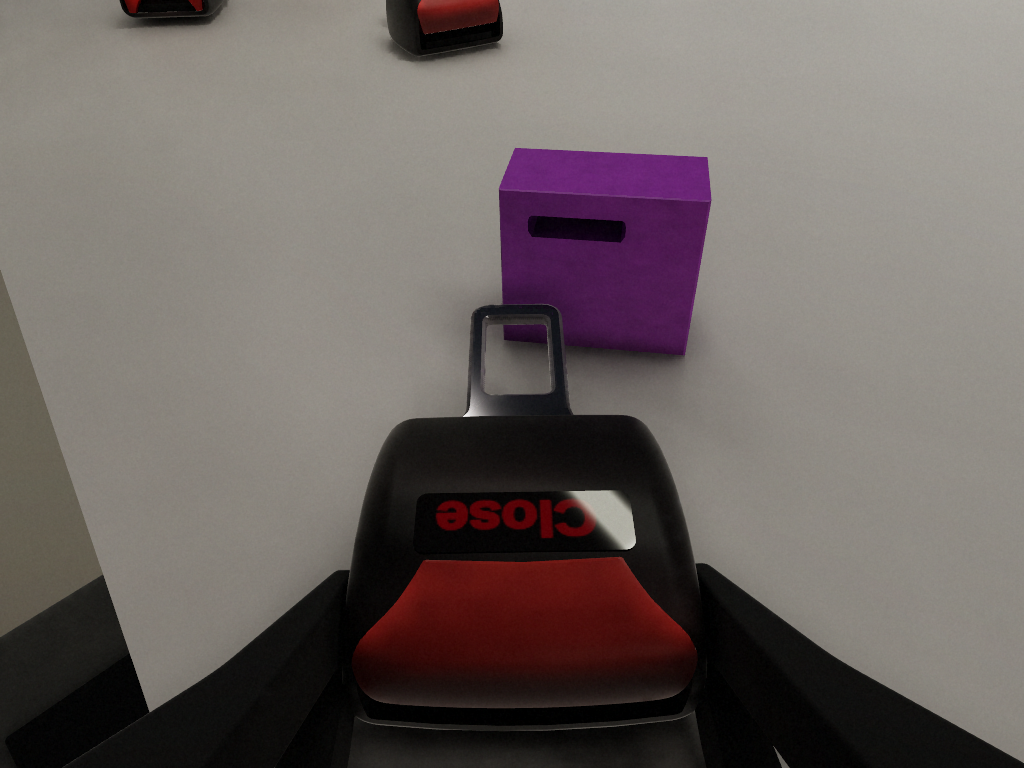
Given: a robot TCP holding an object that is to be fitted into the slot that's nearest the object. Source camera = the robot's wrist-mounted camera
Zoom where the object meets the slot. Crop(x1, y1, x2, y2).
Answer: crop(220, 100, 740, 620)
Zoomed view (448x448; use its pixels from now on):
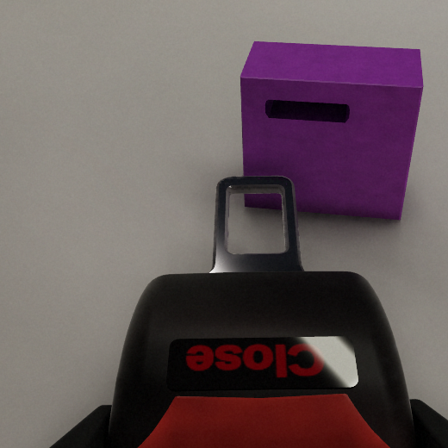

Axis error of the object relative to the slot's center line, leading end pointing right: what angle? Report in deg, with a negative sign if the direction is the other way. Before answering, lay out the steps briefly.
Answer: Leading end at (255, 179)
50 mm back along its center line: (258, 334)
If it were straight, that would be at (215, 321)
The difference has a component of 45.3 px right
At about 5.01 px/mm, that's 45.3 / 5.01 = 9.0 mm
Its tail end leans asin(9.0 / 50) = 10° that way, so its leading end points left
Final answer: -10

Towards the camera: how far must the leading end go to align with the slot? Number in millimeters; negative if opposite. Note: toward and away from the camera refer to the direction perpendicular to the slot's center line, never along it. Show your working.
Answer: Leading end at (255, 179), slot at (306, 111)
Gap along the axis ≈ 18.4 mm
Pushed straight in, it lands at (265, 141)
Its miss has a component of 39.4 px away from the camera
Scale that way ≈ 3.21 px/mm
Offset = 39.4 / 3.21 = 12.3 mm
Final answer: +12.3

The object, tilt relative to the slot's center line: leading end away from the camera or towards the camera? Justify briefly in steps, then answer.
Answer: If it were straight, the object would be seen about 36° from end-on
It's seen about 39° from end-on
Its tail end leans 39 - 36 = 3° away from the camera, so its leading end points towards the camera
Final answer: towards

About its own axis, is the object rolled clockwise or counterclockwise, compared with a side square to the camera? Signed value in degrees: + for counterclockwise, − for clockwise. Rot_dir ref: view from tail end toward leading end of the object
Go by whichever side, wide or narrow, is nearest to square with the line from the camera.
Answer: -1

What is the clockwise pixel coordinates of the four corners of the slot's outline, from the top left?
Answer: (265, 99), (350, 104), (348, 123), (265, 117)

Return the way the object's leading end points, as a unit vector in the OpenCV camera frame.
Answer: [-0.01, -0.70, 0.71]

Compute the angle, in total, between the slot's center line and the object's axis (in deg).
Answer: 11°
